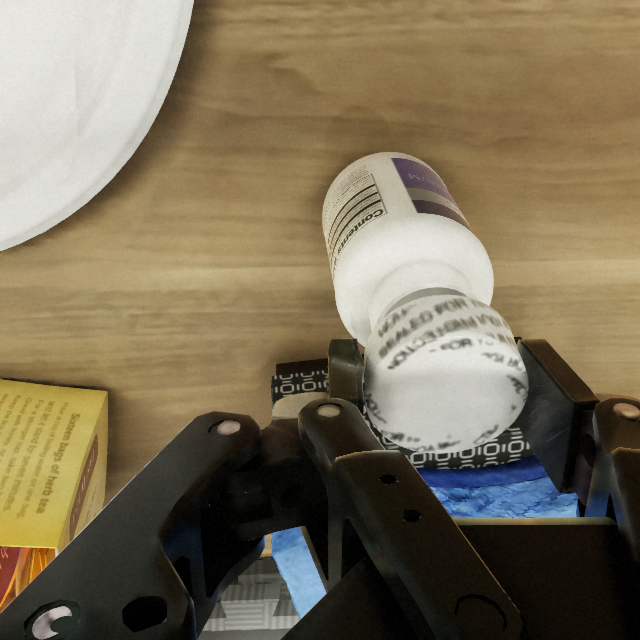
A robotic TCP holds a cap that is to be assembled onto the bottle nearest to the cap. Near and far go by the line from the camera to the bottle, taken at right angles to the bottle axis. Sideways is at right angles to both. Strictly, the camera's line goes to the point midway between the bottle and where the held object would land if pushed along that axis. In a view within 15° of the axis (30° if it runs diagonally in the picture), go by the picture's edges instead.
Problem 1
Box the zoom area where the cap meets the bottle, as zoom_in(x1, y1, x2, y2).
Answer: zoom_in(320, 230, 540, 450)
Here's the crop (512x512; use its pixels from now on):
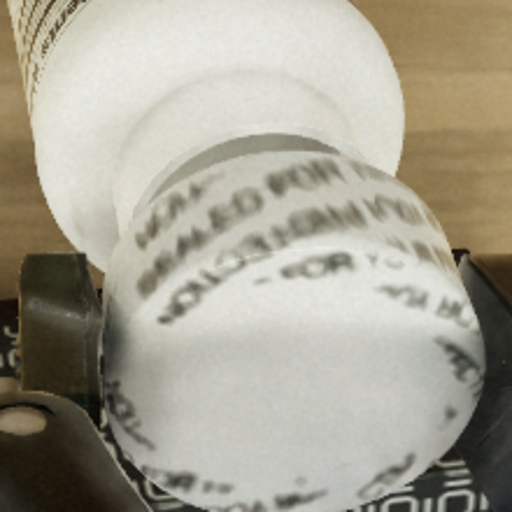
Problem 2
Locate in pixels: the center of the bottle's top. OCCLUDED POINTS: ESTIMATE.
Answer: (258, 241)
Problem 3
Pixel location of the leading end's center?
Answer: (274, 284)
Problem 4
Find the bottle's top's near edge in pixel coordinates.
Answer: (217, 133)
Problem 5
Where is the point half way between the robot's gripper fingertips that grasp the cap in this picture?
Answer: (264, 324)
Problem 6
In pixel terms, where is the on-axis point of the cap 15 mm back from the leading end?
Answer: (296, 381)
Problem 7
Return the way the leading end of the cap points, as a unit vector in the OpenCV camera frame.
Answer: [-0.01, -0.62, 0.79]
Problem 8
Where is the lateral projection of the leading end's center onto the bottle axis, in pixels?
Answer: (273, 282)
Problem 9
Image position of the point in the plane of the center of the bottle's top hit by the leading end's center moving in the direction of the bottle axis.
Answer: (259, 243)
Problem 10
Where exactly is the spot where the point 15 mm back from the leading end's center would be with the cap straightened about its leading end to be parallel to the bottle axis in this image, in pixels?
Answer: (306, 370)
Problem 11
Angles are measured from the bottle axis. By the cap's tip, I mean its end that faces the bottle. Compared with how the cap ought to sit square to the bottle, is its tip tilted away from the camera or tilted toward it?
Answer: Toward it
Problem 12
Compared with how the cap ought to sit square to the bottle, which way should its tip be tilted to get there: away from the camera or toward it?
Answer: Away from the camera
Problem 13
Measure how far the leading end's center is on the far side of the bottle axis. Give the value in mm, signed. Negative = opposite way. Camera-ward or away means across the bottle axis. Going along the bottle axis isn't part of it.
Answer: 0.3
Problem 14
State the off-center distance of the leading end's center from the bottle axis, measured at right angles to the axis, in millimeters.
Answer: 0.3 mm
